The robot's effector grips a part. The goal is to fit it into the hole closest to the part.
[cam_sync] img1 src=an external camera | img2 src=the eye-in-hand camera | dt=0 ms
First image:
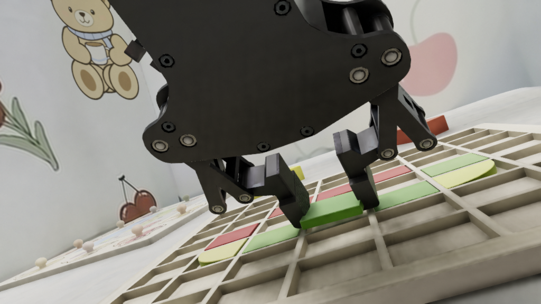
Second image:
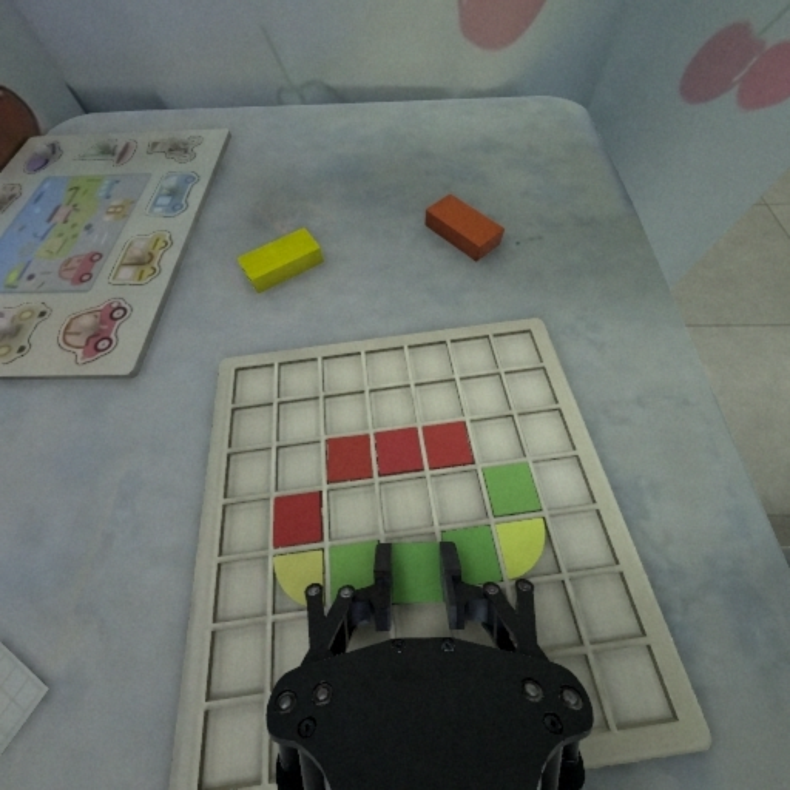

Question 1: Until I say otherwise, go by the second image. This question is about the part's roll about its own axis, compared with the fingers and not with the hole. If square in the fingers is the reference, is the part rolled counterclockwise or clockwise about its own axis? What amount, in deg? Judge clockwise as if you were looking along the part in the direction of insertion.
clockwise, 0.4°

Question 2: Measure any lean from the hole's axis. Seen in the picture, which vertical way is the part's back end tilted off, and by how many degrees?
Down, 2.7°

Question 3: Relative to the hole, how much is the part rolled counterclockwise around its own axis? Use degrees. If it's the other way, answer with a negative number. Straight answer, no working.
-6.5

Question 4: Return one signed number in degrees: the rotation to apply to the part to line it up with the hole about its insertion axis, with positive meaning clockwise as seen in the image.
-6.5

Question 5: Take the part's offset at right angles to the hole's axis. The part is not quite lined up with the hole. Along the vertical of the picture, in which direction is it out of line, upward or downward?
Downward

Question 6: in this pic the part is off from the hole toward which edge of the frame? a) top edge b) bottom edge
b
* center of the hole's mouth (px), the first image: (336, 216)
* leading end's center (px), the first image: (335, 212)
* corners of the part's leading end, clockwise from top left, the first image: (312, 210), (365, 195), (362, 213), (302, 230)
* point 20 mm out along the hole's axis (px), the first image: (320, 173)
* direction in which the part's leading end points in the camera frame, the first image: [0.35, 0.93, 0.07]
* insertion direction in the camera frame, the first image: [0.35, 0.94, 0.02]
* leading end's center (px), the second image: (415, 570)
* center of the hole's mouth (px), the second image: (414, 563)
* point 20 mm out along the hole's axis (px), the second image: (414, 565)
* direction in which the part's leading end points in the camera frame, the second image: [0.03, 0.38, 0.92]
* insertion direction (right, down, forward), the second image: [0.04, 0.43, 0.90]
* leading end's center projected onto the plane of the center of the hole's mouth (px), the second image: (415, 570)
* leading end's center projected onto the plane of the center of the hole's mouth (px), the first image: (337, 217)
